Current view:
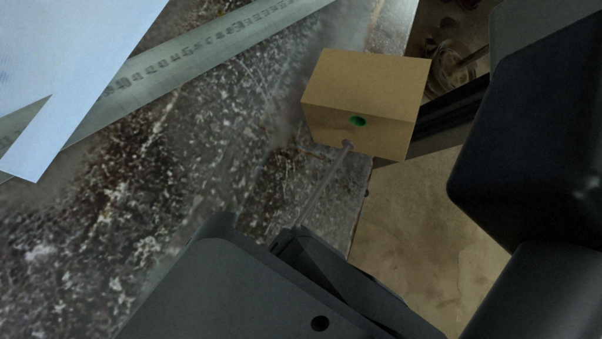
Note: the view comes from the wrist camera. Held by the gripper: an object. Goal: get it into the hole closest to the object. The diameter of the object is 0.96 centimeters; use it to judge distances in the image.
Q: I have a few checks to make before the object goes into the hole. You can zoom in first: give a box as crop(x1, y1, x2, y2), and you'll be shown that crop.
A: crop(300, 90, 410, 200)
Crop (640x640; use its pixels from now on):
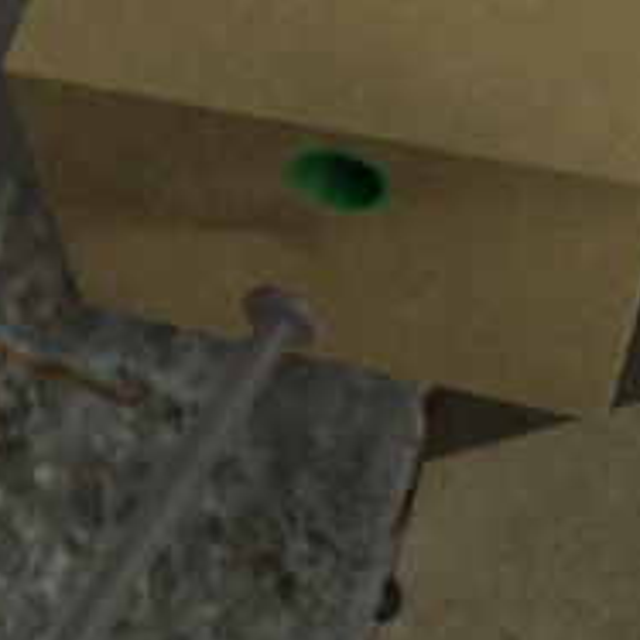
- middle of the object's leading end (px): [290, 306]
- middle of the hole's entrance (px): [339, 180]
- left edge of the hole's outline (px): [294, 166]
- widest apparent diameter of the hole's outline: 94 px
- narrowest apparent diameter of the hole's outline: 50 px
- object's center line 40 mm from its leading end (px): [113, 584]
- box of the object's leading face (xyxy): [254, 279, 326, 332]
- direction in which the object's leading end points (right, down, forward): [0.53, -0.79, 0.31]
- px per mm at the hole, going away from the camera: 4.8
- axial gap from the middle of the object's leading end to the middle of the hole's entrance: 12.3 mm
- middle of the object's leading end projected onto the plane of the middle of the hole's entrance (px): [320, 217]
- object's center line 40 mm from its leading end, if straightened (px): [181, 620]

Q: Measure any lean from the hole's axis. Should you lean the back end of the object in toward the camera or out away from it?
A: away

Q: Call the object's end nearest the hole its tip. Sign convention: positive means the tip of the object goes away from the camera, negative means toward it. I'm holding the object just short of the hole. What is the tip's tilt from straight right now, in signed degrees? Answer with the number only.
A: 1.7

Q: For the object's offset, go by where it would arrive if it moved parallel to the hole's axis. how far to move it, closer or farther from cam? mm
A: closer, 8.9 mm
